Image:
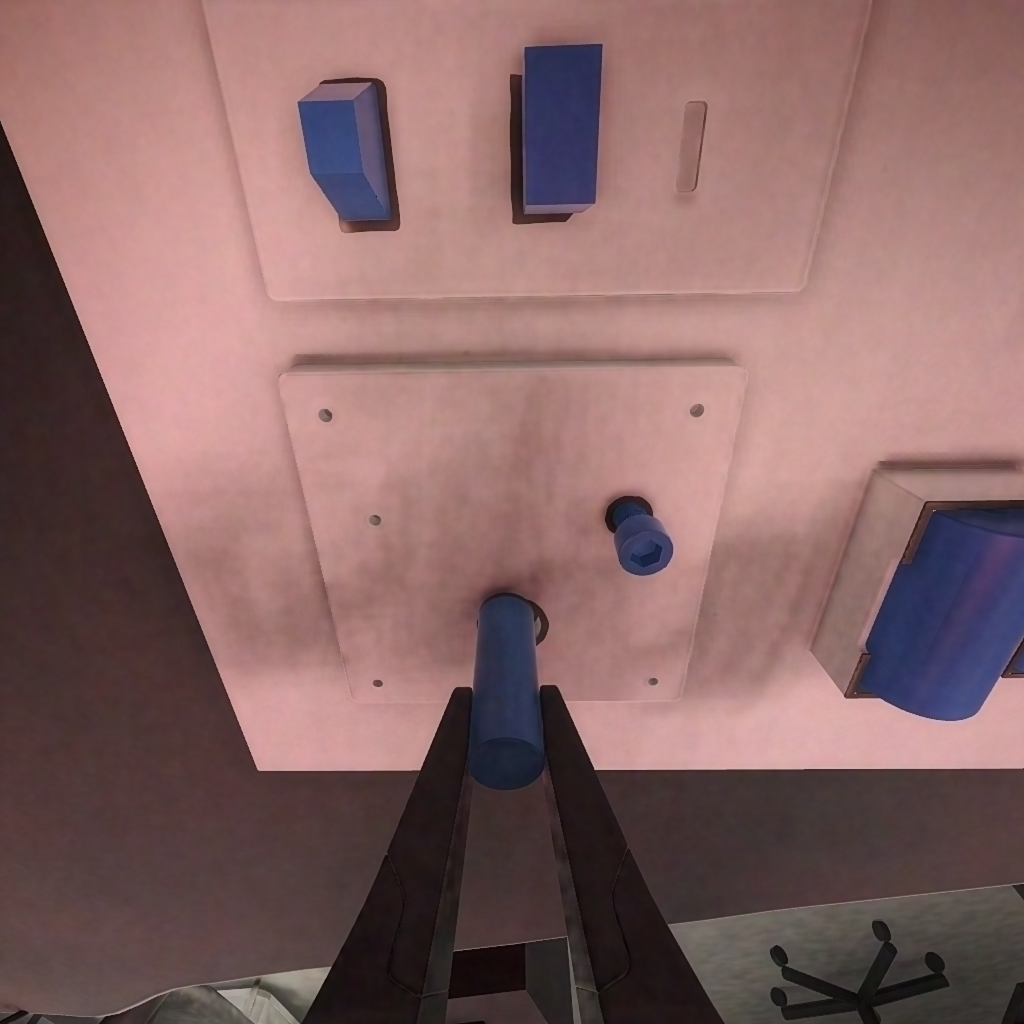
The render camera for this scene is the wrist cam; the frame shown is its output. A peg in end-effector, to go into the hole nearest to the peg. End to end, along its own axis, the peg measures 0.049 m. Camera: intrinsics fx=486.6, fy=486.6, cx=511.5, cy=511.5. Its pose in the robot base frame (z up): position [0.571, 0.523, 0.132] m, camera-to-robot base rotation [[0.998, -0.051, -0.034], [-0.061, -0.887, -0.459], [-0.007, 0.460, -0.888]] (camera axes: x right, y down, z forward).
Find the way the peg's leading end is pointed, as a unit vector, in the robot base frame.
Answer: [-0.02, -0.02, -1.00]
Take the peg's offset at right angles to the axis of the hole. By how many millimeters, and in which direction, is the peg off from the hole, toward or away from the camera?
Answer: 7 mm toward the camera
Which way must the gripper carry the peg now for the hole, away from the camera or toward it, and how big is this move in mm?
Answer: Away from the camera, 7 mm.
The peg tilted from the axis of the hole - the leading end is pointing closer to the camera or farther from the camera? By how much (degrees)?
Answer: 1.3 deg farther
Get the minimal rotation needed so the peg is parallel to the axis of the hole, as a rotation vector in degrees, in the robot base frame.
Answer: [1, -1, 0]
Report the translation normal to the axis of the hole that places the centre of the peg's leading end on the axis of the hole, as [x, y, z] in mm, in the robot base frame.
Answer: [1.6, -6.9, 0.0]
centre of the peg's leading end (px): (506, 613)
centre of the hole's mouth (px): (512, 626)
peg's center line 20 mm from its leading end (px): (505, 662)
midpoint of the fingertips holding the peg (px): (500, 694)
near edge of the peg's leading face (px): (506, 591)
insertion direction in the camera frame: [0.01, -0.46, 0.89]
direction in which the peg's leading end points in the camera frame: [-0.01, -0.44, 0.90]
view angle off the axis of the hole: 40.6 deg
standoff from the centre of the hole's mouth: 3 mm
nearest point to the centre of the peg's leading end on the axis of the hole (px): (512, 631)
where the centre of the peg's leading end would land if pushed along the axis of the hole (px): (506, 608)
